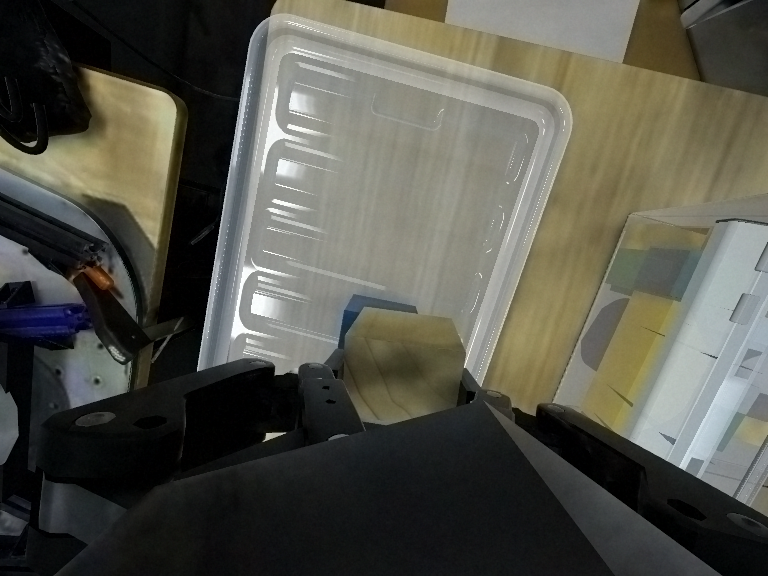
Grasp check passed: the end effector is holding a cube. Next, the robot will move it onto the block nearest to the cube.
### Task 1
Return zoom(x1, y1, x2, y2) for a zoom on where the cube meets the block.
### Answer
zoom(290, 200, 520, 430)
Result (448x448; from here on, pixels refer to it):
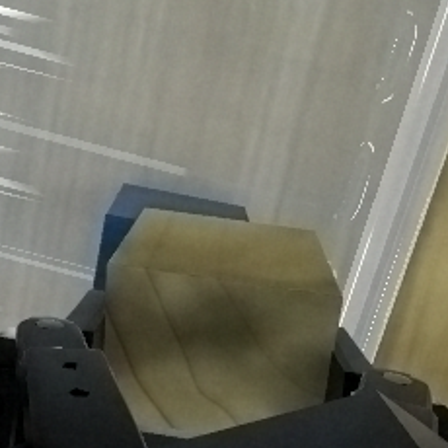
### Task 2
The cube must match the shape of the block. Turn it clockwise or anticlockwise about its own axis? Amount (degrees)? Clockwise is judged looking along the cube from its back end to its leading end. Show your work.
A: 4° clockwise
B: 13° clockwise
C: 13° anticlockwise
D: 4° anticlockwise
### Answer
Across its leading end, its midline runs from [135, 289] to [302, 314]
Matched to the block, that would run from [136, 283] to [301, 320]
So it's rolled about 4° anticlockwise
=> A
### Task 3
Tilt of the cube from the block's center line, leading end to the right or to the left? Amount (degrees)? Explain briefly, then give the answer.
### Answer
Leading end at [218, 301]
50 mm back along its center line: [208, 389]
If it were straight, that would be at [224, 392]
The difference has a component of 15.8 px to the left
At about 4.55 px/mm, that's 15.8 / 4.55 = 3.5 mm
Its back end leans asin(3.5 / 50) = 4° that way, so its leading end points to the right
=> Right, 4°
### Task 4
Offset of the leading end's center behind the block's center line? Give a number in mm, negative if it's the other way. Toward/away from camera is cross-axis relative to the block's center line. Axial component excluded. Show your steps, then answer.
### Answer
Leading end at [218, 301], block at [166, 299]
Gap along the axis ≈ 26.3 mm
Pushed straight on, it lands at [216, 271]
Its miss has a component of 30.6 px toward the viewer
Scale that way ≈ 2.75 px/mm
Offset = 30.6 / 2.75 = 11.1 mm
=> -11.1
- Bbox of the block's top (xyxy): [80, 213, 256, 381]
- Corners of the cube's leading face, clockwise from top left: [144, 206], [316, 230], [289, 393], [127, 368]
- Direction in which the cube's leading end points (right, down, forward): [0.10, -0.18, 0.98]
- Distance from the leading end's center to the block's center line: 20.1 mm
